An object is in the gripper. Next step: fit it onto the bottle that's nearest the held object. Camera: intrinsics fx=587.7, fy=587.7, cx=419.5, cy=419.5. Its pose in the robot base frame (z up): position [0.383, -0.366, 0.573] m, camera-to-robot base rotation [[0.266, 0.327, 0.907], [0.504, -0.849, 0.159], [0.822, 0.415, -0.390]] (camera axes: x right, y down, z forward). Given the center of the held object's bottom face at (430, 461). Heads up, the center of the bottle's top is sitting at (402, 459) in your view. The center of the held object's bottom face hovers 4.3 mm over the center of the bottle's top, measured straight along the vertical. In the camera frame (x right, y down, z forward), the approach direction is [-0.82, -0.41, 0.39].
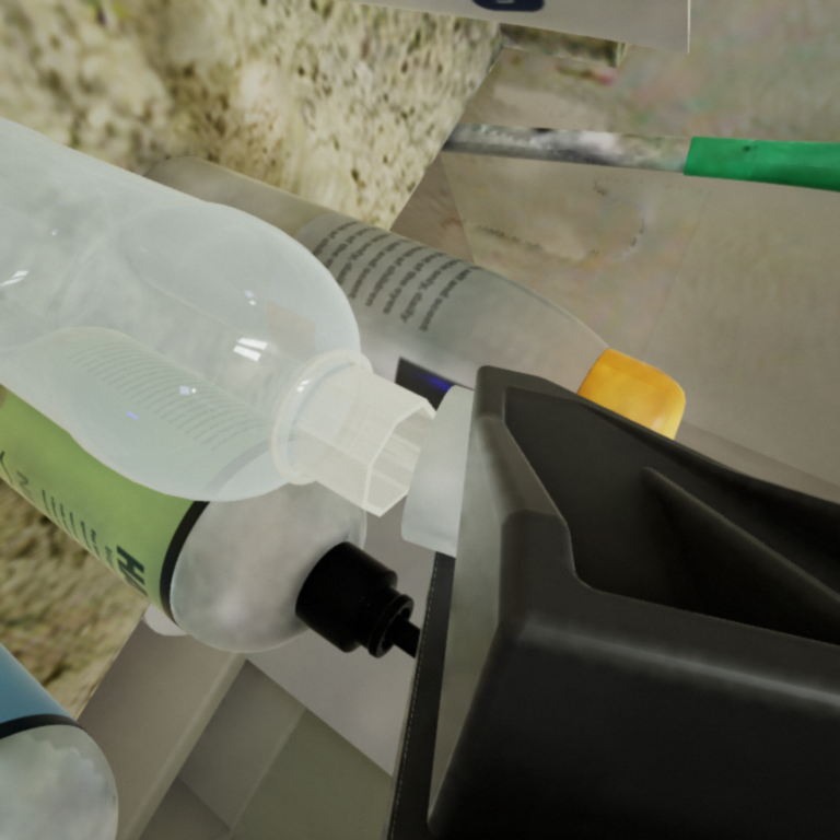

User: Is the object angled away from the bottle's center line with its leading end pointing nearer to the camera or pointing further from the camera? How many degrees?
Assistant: nearer, 12°
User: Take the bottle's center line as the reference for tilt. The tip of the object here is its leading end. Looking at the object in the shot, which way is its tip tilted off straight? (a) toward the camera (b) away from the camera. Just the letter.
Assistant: a
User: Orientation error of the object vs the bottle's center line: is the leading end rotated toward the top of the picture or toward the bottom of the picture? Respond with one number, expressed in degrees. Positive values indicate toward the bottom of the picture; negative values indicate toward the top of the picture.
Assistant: 9
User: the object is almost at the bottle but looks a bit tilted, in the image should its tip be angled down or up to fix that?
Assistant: its tip should be angled up.
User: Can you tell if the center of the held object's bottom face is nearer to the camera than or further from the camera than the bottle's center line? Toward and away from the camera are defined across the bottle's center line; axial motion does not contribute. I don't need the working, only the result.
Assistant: further
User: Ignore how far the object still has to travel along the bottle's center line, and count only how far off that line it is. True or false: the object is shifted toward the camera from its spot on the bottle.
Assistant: False
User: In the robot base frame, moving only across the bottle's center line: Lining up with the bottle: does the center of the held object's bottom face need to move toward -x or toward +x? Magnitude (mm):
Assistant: -x, 2 mm
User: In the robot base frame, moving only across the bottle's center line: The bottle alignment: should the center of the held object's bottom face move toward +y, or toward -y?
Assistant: -y
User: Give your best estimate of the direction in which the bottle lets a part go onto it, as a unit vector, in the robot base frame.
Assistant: [0.00, 0.00, -1.00]
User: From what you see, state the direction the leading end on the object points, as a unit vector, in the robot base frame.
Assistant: [-0.18, -0.18, -0.97]
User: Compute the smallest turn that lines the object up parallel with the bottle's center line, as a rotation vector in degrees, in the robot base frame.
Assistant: [11, -10, 0]
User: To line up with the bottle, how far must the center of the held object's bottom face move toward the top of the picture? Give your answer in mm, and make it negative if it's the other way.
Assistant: -2
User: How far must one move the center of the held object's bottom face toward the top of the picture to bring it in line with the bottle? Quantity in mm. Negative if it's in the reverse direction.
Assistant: -2
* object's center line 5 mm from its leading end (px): (457, 470)
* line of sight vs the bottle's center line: 67°
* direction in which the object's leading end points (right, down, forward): [-0.93, -0.30, 0.19]
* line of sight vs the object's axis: 82°
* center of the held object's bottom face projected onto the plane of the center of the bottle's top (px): (411, 451)
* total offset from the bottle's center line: 3 mm
